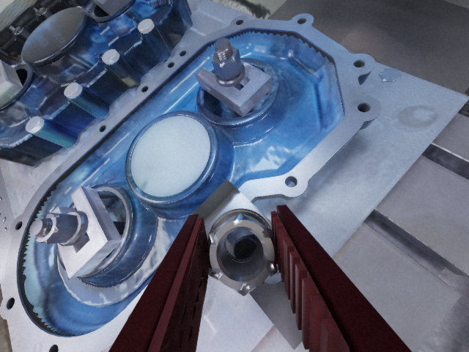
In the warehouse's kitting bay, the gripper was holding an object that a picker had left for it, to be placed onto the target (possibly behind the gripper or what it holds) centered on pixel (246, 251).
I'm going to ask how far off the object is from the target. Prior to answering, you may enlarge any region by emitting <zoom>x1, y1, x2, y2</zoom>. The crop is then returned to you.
<zoom>180, 180, 290, 290</zoom>
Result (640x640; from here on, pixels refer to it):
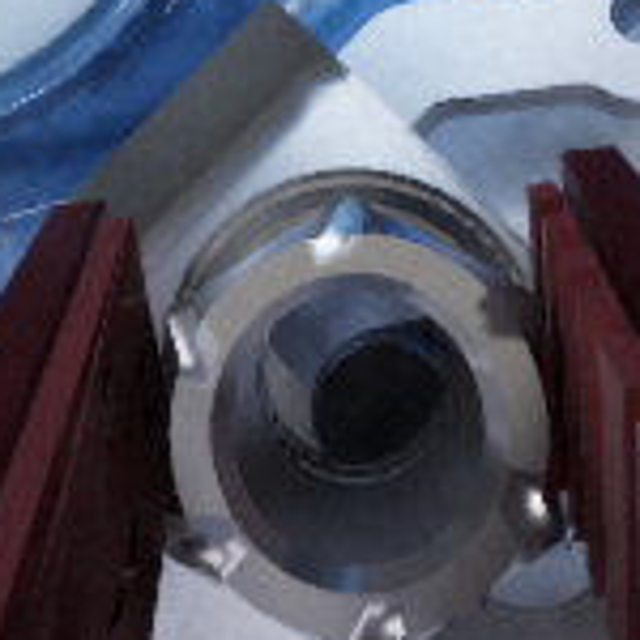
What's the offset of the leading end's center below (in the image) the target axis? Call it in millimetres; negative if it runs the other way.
-5.0
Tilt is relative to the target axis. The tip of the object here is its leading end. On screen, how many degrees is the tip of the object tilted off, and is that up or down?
5°, up
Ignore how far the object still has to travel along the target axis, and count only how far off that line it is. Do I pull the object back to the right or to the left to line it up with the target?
right
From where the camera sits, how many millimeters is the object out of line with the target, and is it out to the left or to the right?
1.4 mm, to the left
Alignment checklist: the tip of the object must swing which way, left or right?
right
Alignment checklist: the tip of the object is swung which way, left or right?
left
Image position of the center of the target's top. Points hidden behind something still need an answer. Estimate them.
(384,417)
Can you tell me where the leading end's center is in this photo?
(354,361)
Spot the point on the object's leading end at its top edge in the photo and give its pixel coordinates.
(352,168)
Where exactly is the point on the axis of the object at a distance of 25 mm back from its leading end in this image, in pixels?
(358,428)
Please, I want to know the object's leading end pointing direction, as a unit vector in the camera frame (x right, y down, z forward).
[0.03, 0.23, 0.97]
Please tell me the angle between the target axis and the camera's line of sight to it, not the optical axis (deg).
11°
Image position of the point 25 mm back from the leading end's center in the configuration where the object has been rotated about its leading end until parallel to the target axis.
(279,389)
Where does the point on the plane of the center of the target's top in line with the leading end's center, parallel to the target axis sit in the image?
(367,356)
